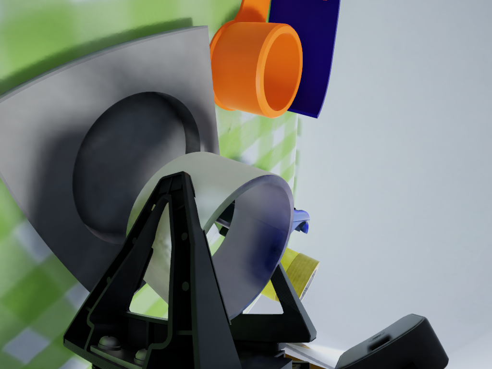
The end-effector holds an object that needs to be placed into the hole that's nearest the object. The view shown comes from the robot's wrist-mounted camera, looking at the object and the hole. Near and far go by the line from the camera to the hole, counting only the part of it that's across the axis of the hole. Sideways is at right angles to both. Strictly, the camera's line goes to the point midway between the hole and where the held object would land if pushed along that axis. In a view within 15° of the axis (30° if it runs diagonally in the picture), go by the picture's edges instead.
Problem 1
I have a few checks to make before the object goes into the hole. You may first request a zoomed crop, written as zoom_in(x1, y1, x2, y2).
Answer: zoom_in(10, 30, 310, 330)
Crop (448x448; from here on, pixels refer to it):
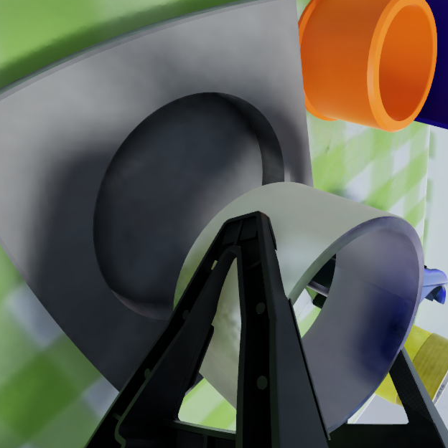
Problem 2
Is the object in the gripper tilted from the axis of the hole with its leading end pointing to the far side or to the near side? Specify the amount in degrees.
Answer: Far side, 8°
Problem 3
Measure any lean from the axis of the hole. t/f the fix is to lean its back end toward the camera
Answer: false
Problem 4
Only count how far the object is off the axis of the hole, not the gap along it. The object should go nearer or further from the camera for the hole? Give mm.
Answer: Nearer, 27.3 mm.
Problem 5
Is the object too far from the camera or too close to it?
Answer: Too far from the camera, by 27.3 mm.
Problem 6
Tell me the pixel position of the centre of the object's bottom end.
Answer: (270, 288)
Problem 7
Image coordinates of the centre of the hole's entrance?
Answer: (203, 213)
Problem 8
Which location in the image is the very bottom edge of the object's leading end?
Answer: (221, 379)
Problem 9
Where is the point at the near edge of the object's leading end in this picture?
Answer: (190, 247)
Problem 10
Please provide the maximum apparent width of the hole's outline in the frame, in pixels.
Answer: 238 px
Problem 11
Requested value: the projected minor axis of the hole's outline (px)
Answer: 177 px
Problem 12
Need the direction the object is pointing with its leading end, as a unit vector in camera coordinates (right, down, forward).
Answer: [-0.77, -0.30, 0.57]
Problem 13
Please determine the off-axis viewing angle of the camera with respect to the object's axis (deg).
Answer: 48°
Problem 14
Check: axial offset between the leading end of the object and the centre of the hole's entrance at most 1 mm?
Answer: No
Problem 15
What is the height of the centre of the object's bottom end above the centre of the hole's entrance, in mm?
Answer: 24.0 mm
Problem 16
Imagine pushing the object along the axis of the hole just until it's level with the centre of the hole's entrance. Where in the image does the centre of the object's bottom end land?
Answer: (230, 264)
